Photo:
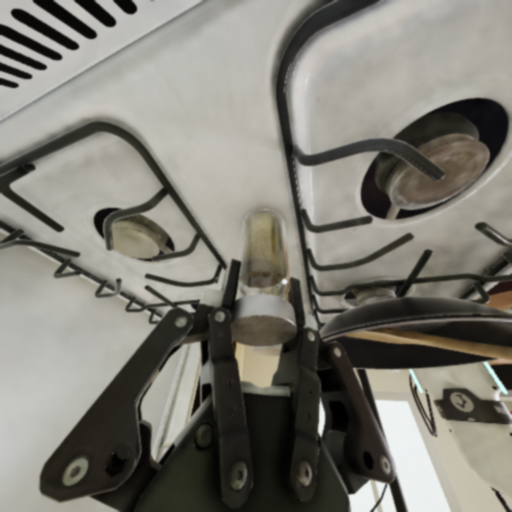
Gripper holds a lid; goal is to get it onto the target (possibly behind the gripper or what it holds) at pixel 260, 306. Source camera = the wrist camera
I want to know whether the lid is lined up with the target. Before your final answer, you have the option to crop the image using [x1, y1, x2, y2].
[200, 240, 320, 360]
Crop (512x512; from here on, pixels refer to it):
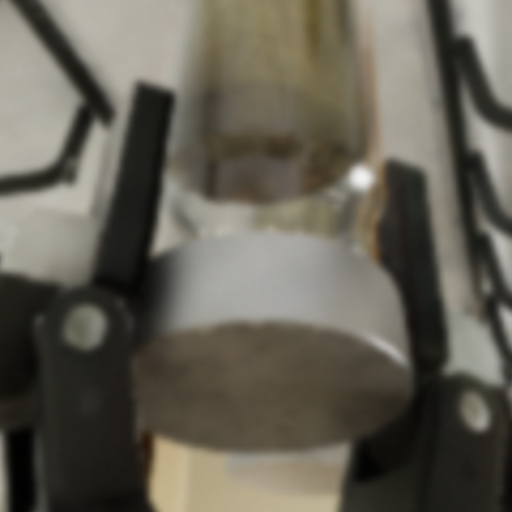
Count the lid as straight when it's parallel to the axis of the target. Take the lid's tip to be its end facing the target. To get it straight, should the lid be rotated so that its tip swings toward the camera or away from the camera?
Toward the camera
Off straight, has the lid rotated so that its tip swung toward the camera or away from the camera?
Away from the camera
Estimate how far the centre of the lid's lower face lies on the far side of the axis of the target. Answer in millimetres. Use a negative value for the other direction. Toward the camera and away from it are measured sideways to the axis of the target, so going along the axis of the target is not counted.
-1.8
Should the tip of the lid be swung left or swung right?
It should be swung right.
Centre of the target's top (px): (259, 282)
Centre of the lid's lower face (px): (258, 310)
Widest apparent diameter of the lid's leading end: 282 px
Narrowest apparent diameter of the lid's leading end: 146 px
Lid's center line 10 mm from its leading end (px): (259, 372)
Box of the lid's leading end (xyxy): [117, 228, 399, 374]
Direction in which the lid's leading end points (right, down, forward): [0.01, -0.68, 0.73]
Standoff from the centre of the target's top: 5.6 mm
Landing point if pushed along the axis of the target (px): (259, 277)
